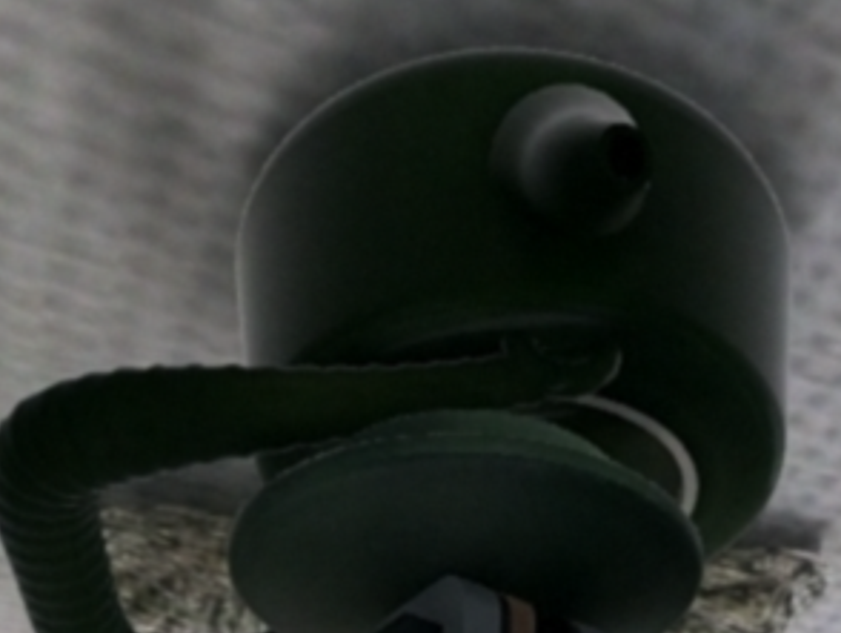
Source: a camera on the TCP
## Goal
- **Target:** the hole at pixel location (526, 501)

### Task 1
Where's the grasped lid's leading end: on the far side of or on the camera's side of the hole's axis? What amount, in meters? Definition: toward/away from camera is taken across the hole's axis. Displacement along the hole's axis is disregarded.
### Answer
Camera's side, 0.0252 m
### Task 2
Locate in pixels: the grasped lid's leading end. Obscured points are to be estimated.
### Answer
(473, 503)
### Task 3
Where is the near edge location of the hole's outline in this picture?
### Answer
(528, 397)
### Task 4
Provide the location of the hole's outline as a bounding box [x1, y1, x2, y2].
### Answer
[363, 398, 683, 582]
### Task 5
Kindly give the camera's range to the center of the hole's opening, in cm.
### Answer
18.6 cm
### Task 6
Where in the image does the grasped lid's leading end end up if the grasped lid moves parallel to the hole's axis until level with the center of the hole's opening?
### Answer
(474, 402)
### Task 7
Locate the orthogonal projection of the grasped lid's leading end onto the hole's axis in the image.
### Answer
(528, 594)
